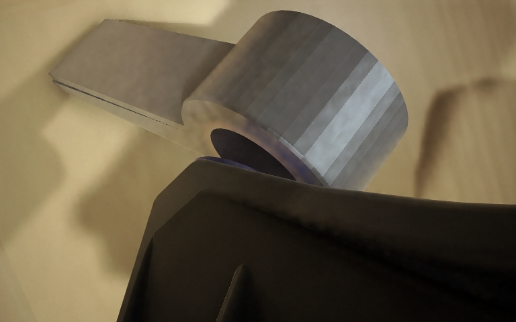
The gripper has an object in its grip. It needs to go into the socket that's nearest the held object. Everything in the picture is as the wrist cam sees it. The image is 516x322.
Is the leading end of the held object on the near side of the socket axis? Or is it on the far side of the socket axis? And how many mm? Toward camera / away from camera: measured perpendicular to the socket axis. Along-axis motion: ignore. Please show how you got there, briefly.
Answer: Leading end at (242, 183), socket at (256, 169)
Gap along the axis ≈ 4.4 mm
Pushed straight in, it lands at (258, 163)
Its miss has a component of 5.0 px to the near side
Scale that way ≈ 1.86 px/mm
Offset = 5.0 / 1.86 = 2.7 mm
Answer: 2.7 mm to the near side
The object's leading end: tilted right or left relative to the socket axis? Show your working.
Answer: Leading end at (242, 183)
10 mm back along its center line: (219, 237)
If it were straight, that would be at (205, 229)
The difference has a component of 15.9 px right
At about 6.16 px/mm, that's 15.9 / 6.16 = 2.6 mm
Its rear end leans asin(2.6 / 10) = 15° that way, so its leading end points left
Answer: left
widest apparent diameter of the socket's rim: 117 px
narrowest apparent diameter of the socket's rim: 38 px
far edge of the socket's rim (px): (246, 182)
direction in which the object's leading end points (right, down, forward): [0.37, -0.86, 0.35]
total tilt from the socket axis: 15°
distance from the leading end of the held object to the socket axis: 2.8 mm
